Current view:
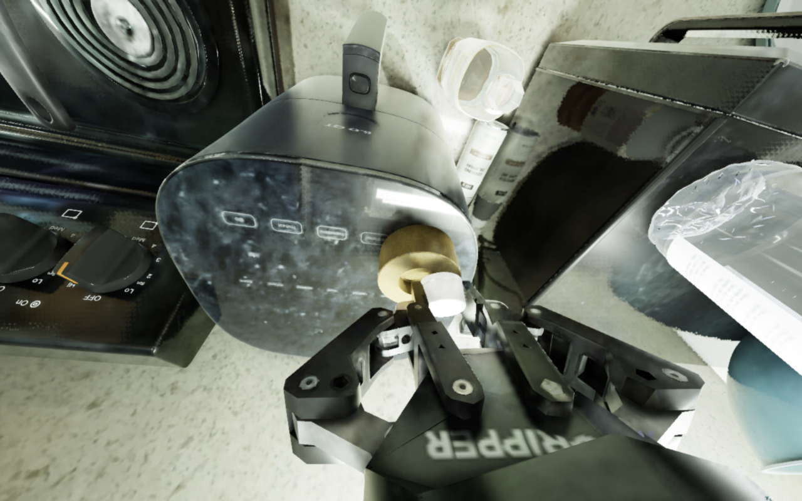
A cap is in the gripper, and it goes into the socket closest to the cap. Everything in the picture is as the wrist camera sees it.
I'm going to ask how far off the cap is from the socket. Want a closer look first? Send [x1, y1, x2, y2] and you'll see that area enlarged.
[360, 240, 500, 380]
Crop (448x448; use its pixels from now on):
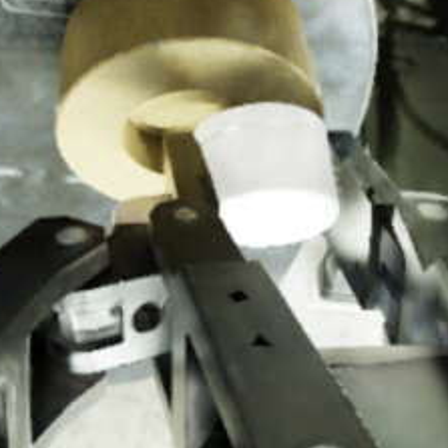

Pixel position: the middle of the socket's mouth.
(189, 136)

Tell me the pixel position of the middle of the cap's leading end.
(257, 137)

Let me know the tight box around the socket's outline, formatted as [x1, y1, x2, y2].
[121, 90, 257, 177]

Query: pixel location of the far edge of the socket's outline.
(196, 176)

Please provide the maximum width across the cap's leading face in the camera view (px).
134 px

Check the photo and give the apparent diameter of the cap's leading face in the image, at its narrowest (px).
64 px

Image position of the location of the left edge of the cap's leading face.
(191, 143)

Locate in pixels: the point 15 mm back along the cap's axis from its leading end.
(266, 200)

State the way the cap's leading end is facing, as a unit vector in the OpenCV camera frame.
[-0.02, -0.80, 0.60]

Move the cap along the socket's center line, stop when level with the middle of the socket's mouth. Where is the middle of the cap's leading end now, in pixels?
(255, 122)

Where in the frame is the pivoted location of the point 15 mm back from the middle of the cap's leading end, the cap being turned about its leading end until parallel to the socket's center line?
(267, 194)

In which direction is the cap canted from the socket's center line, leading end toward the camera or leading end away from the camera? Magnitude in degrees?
toward, 10 degrees

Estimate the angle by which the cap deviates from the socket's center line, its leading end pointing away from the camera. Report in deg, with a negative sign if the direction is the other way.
-10

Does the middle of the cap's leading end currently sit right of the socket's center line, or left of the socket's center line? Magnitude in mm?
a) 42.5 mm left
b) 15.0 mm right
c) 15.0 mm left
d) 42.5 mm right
b

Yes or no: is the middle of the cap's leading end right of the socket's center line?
yes

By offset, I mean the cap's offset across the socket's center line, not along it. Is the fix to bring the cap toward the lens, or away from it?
Away from the lens, 2.7 mm.

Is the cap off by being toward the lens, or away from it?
Toward the lens, 2.7 mm.
